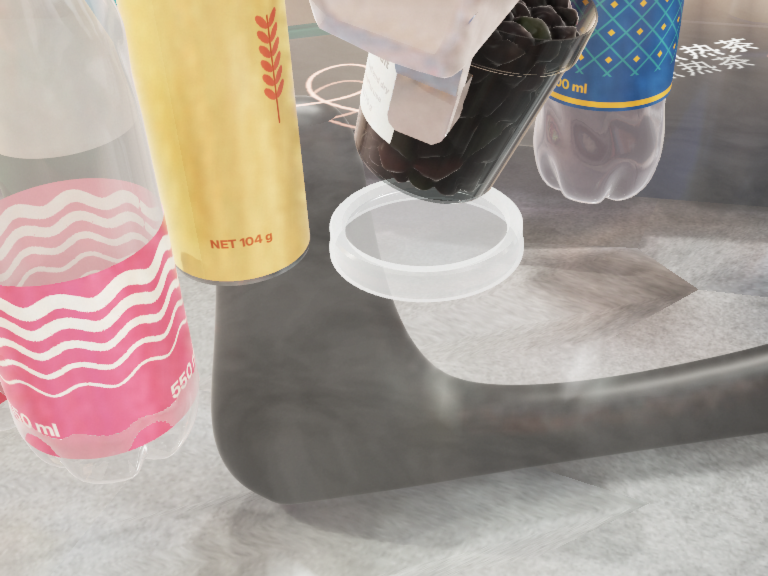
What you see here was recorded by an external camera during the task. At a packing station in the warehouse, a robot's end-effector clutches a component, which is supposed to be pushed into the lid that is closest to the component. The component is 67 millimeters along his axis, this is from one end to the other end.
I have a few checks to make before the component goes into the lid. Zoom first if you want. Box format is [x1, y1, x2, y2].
[290, 70, 600, 380]
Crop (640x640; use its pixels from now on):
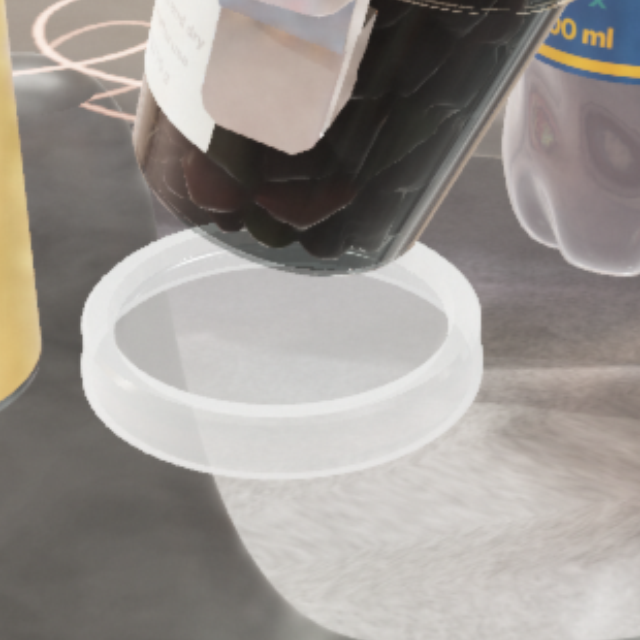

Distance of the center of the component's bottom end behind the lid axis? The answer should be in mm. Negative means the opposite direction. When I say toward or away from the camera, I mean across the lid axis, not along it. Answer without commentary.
2.8

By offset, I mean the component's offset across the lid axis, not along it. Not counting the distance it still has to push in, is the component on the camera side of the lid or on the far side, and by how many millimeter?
On the far side, 2.8 mm.

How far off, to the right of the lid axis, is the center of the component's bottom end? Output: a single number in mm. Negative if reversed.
0.0

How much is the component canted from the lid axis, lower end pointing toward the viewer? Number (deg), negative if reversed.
-8

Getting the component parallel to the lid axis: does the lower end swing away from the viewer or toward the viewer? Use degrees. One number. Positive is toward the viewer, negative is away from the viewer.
8

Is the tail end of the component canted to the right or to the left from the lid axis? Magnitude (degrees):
right, 19°
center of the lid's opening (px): [280, 307]
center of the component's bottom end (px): [277, 179]
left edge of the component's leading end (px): [131, 141]
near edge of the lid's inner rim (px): [282, 405]
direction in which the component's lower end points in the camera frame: [-0.28, 0.69, 0.67]
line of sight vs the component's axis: 57°
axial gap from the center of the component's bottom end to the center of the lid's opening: 23.3 mm
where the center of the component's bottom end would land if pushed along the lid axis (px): [279, 299]
